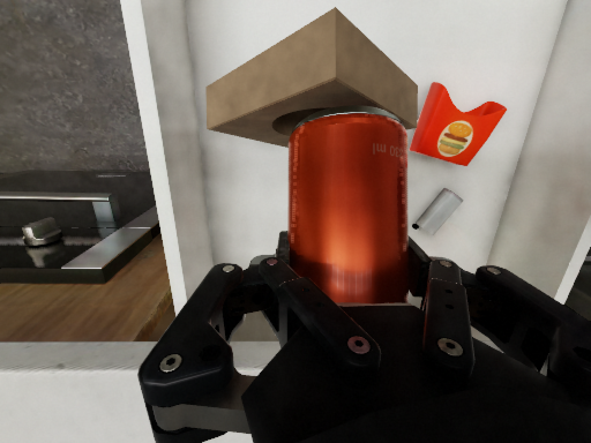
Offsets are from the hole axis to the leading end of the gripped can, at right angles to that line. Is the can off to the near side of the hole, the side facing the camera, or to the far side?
near

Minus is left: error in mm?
15.2 mm

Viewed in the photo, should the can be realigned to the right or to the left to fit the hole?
Left

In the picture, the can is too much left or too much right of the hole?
Too much right

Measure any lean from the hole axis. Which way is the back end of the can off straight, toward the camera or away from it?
Toward the camera, by 4°.

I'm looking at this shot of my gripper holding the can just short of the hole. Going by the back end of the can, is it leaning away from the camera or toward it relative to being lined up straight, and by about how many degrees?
Toward the camera, 4°
